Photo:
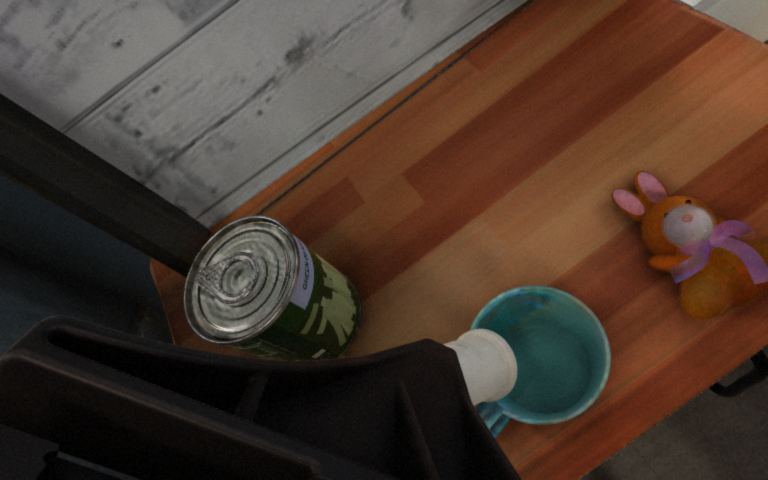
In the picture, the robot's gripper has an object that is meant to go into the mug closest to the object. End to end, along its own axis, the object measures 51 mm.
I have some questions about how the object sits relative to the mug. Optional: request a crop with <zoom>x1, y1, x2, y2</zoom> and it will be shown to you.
<zoom>300, 60, 720, 480</zoom>
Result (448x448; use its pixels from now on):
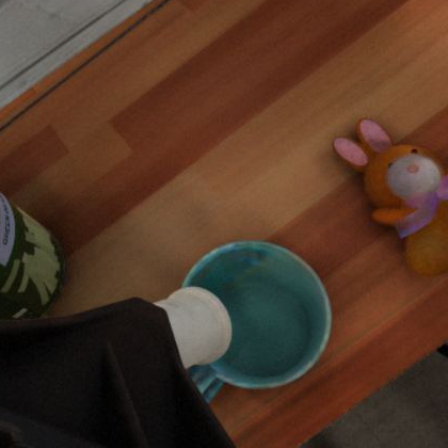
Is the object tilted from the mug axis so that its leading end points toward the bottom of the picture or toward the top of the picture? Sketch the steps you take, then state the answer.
Leading end at (198, 323)
10 mm back along its center line: (184, 329)
If it were straight, that would be at (193, 318)
The difference has a component of 9.1 px toward the bottom of the picture
At about 2.69 px/mm, that's 9.1 / 2.69 = 3.4 mm
Its upper end leans asin(3.4 / 10) = 20° that way, so its leading end points toward the top of the picture
So: Up
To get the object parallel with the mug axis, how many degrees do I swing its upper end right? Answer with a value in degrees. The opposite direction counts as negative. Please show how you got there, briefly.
Leading end at (198, 323)
10 mm back along its center line: (184, 329)
If it were straight, that would be at (193, 318)
The difference has a component of 10.2 px left
At about 2.64 px/mm, that's 10.2 / 2.64 = 3.9 mm
Its upper end leans asin(3.9 / 10) = 23° that way, so its leading end points right
So: 23
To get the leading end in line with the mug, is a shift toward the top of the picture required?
Yes
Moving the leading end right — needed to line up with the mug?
Yes
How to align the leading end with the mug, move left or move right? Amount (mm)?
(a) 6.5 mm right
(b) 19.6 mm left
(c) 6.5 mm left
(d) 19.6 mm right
d
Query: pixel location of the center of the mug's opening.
(249, 309)
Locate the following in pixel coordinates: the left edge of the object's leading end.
(167, 323)
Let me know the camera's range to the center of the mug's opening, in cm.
21.8 cm
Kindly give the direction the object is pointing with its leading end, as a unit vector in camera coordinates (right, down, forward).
[0.68, -0.01, 0.74]
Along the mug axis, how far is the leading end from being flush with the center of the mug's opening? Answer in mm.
Hard to tell when looking along the axis: roughly 1 to 24 mm. A side view would settle it.
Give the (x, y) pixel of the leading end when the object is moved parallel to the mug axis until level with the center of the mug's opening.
(201, 327)
